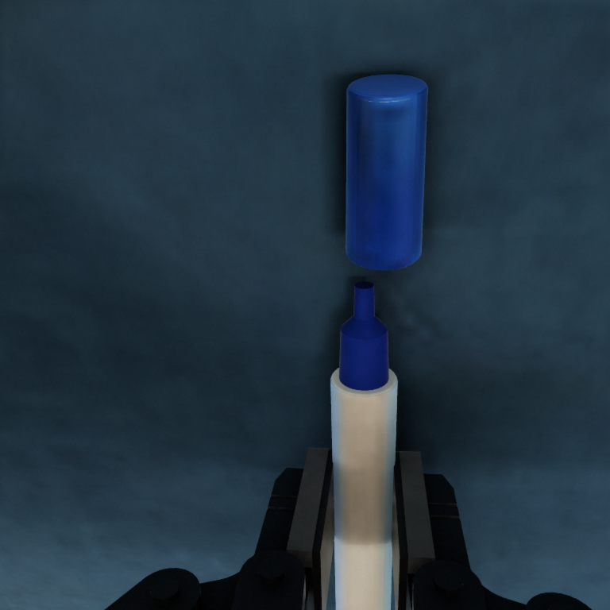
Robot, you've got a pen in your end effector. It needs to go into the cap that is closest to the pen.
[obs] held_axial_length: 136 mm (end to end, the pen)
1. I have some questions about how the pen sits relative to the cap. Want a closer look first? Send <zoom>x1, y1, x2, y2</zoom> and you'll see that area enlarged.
<zoom>250, 160, 480, 390</zoom>
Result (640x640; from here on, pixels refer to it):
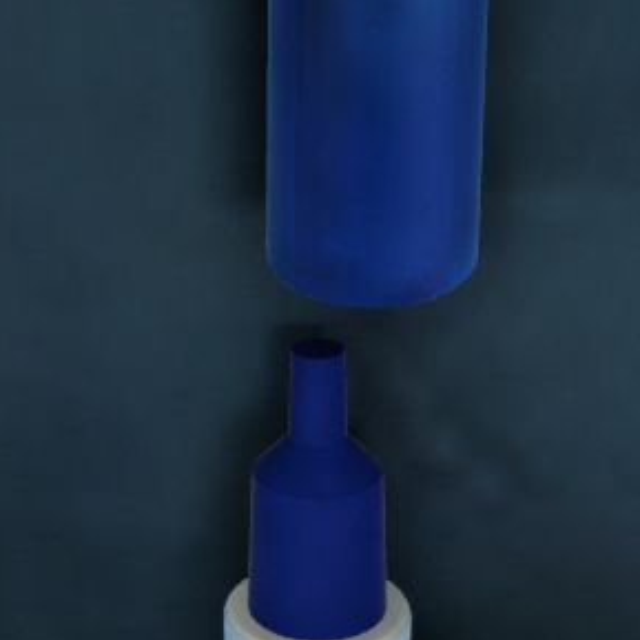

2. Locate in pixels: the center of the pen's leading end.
[317, 348]

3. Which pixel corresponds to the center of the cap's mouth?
[371, 252]

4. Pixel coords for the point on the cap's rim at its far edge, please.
[370, 205]

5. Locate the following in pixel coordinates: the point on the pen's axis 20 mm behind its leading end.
[317, 582]

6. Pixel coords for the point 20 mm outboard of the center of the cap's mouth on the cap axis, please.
[366, 483]

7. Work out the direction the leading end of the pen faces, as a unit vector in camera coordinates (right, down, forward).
[-0.04, -0.91, -0.41]

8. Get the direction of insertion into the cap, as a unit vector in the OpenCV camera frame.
[-0.06, -0.81, -0.58]

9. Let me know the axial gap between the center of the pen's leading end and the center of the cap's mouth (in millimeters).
10.8 mm

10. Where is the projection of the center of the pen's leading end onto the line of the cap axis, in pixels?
[368, 383]

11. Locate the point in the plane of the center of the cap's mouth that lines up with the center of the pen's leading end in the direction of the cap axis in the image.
[318, 220]

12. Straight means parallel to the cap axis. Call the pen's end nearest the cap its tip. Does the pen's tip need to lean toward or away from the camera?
It needs to lean toward the camera.

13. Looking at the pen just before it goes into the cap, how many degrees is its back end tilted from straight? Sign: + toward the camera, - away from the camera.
+11°

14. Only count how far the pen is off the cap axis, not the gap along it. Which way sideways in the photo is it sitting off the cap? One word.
left

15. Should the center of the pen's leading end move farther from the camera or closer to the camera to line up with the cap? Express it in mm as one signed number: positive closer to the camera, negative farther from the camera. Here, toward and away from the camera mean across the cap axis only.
4.4

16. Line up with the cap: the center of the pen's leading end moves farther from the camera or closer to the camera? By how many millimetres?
Closer, 4.4 mm

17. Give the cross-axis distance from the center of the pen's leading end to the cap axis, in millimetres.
5.7 mm
